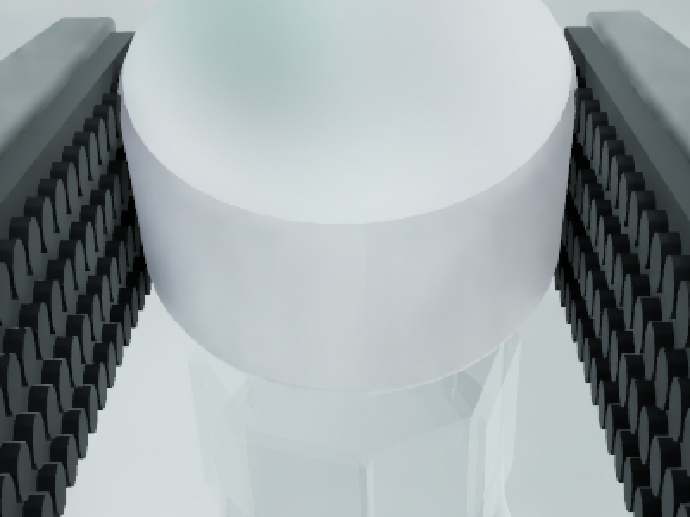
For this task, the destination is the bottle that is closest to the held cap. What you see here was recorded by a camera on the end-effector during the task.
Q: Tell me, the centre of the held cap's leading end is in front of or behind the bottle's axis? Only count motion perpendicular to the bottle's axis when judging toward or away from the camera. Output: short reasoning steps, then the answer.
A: Bottom at (352, 247), bottle at (353, 349)
Gap along the axis ≈ 8.6 mm
Pushed straight on, it lands at (354, 327)
Its miss has a component of 21.1 px away from the viewer
Scale that way ≈ 7.86 px/mm
Offset = 21.1 / 7.86 = 2.7 mm
=> behind

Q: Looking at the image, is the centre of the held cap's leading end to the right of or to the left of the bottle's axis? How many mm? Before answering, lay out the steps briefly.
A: Bottom at (352, 247), bottle at (353, 349)
Gap along the axis ≈ 8.6 mm
Pushed straight on, it lands at (354, 327)
Its miss has a component of 2.1 px to the right
Scale that way ≈ 11.83 px/mm
Offset = 2.1 / 11.83 = 0.2 mm
=> 0.2 mm right

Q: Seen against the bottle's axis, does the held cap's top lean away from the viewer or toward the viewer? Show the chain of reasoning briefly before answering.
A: If it were straight, the held cap would be seen about 52° from end-on
It's seen about 45° from end-on
Its top leans 52 - 45 = 7° toward the viewer, so its bottom points away from the viewer
=> toward

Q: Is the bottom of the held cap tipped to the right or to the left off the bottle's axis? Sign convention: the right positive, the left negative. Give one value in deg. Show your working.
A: Bottom at (352, 247)
10 mm back along its center line: (349, 154)
If it were straight, that would be at (349, 144)
The difference has a component of 0.0 px to the left
At about 13.1 px/mm, that's 0.0 / 13.1 = 0.0 mm
Its top leans asin(0.0 / 10) = 0° that way
=> 0
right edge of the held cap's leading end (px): (554, 241)
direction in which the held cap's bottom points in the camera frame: [0.01, 0.59, 0.81]
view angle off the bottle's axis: 48°
